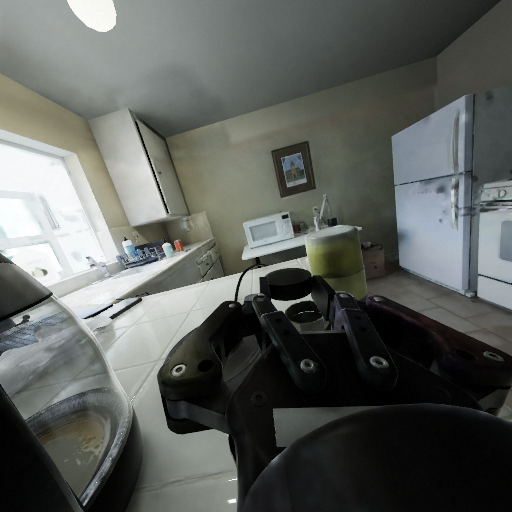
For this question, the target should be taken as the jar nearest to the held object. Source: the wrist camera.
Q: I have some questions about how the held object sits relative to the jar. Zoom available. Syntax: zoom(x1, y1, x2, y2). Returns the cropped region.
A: zoom(240, 230, 340, 330)
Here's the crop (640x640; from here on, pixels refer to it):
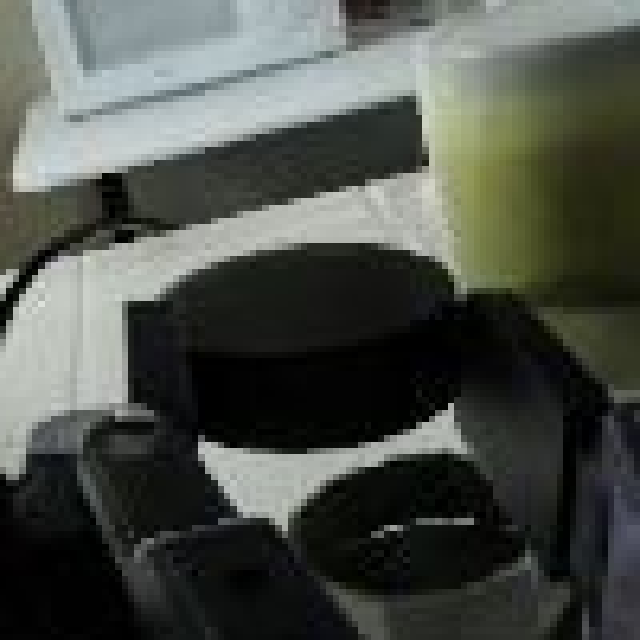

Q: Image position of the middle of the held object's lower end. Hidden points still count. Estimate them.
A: (309, 382)

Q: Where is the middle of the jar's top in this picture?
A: (417, 519)

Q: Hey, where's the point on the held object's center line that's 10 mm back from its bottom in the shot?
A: (301, 319)

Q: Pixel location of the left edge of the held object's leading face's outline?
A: (160, 399)

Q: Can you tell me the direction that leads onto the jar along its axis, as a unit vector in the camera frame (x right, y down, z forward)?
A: [0.25, 0.94, 0.22]

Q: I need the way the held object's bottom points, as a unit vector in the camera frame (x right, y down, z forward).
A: [0.17, 0.96, 0.24]

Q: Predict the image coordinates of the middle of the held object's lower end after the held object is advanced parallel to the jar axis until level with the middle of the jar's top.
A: (338, 502)

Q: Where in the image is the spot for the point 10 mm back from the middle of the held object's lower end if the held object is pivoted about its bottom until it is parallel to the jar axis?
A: (295, 320)

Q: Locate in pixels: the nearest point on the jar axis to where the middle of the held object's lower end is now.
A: (390, 392)

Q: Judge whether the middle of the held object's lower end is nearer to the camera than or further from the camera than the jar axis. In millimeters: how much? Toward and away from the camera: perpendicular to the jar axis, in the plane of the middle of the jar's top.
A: Further, 8.1 mm

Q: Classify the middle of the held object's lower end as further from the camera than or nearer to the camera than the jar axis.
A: Further

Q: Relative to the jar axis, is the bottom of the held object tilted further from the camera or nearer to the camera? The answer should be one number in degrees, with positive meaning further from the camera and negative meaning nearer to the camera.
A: 0
